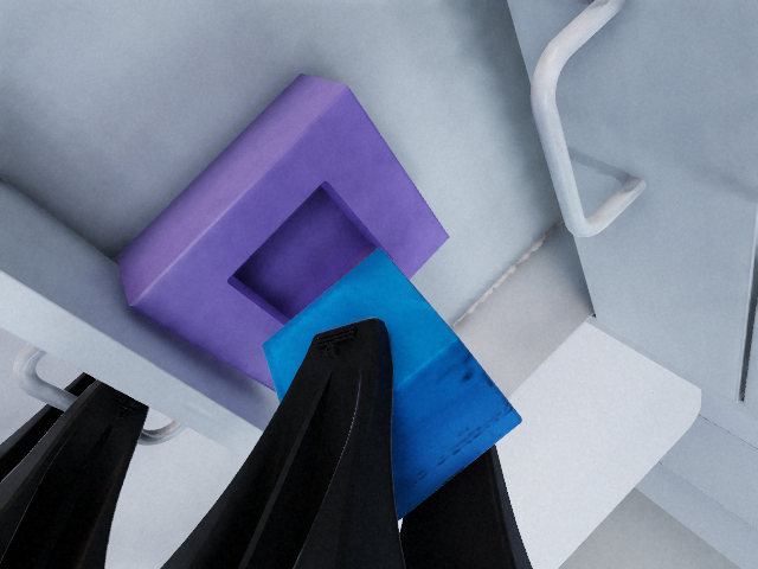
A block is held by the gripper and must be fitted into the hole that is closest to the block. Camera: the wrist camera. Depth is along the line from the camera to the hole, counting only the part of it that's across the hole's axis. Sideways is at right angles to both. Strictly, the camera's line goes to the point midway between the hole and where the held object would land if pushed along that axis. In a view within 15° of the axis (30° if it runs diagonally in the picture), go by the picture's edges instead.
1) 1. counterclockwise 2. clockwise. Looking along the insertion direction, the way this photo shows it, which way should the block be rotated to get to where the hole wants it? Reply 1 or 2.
1

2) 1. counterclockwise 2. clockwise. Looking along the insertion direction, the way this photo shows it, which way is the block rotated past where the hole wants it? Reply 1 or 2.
2

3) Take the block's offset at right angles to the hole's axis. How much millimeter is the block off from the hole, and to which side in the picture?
5.7 mm to the left

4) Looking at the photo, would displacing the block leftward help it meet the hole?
No

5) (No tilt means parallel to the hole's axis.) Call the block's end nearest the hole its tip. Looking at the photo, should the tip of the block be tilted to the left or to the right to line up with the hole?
To the left.

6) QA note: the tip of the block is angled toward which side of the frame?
Right

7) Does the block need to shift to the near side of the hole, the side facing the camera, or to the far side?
near
